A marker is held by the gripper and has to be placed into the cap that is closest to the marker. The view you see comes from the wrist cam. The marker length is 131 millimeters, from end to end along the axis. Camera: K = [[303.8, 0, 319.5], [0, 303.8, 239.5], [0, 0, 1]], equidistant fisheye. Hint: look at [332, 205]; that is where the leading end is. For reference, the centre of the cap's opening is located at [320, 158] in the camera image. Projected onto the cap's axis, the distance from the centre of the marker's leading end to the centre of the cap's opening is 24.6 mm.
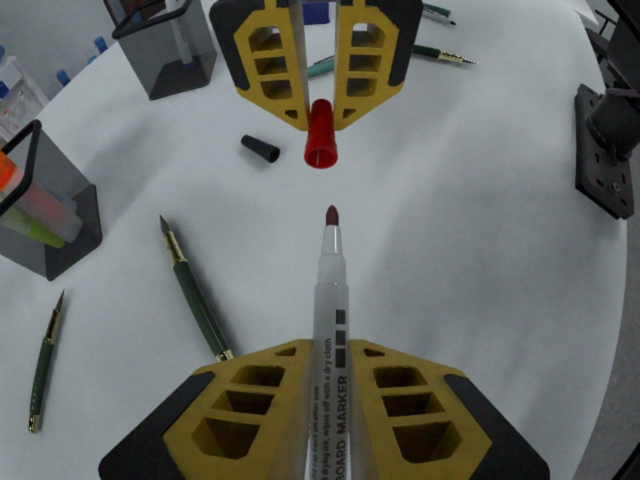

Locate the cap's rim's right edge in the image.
[333, 158]
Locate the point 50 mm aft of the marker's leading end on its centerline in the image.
[330, 351]
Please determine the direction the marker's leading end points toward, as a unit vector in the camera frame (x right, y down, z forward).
[0.02, -0.94, 0.35]
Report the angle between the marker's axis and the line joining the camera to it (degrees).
63.1 degrees
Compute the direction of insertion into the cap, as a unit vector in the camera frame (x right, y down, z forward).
[0.02, -0.89, 0.45]
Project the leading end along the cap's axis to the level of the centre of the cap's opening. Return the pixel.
[331, 155]
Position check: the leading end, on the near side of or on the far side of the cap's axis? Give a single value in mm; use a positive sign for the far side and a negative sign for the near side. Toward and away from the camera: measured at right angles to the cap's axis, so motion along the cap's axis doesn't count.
-2.1
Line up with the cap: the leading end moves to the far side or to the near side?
Far side
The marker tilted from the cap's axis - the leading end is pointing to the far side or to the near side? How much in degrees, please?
Near side, 6.6 degrees
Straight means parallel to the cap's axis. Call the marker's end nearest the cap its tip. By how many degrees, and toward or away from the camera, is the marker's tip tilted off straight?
6.6 degrees, toward the camera.
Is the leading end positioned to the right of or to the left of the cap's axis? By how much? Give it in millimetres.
Right, 4.4 mm
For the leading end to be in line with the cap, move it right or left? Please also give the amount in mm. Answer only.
Left, 4.4 mm
